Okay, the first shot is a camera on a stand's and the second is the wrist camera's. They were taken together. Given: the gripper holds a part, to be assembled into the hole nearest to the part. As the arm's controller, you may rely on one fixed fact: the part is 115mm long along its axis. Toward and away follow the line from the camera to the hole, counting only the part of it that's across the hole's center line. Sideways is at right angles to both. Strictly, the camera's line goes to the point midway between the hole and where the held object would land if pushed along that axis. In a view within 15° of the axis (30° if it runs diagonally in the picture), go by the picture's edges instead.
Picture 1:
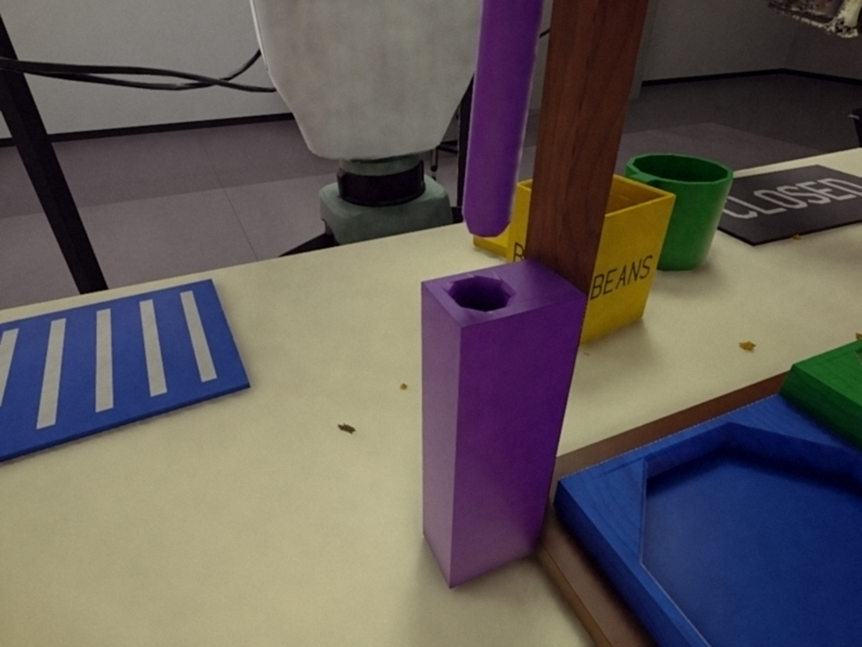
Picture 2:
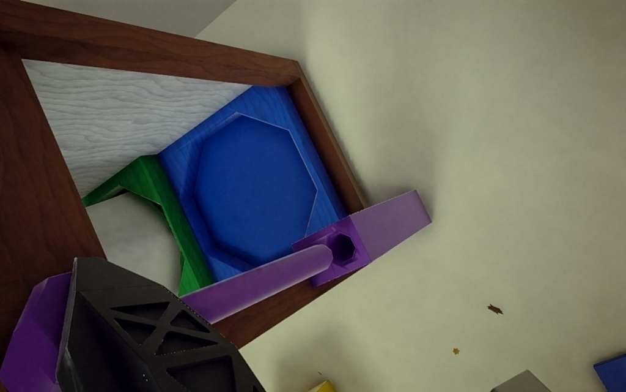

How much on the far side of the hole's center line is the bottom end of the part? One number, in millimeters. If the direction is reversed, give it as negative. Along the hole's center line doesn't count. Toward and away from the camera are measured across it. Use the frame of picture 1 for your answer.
-0.5
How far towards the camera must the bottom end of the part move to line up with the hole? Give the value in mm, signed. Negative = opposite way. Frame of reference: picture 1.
-0.5
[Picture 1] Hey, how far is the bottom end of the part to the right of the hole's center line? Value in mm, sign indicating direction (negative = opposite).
-0.3
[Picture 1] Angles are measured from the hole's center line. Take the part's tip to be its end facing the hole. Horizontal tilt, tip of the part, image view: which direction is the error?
Left
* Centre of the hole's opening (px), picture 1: [481, 292]
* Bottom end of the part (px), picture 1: [484, 231]
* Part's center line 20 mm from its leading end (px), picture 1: [497, 125]
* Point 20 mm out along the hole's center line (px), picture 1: [488, 202]
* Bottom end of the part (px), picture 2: [324, 255]
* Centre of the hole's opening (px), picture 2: [339, 248]
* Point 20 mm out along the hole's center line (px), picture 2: [317, 260]
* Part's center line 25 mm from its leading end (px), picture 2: [288, 270]
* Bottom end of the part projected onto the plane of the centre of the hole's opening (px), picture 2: [340, 247]
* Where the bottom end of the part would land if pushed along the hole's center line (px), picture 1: [480, 294]
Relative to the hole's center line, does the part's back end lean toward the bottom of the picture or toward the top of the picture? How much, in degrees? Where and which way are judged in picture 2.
Up, 2°
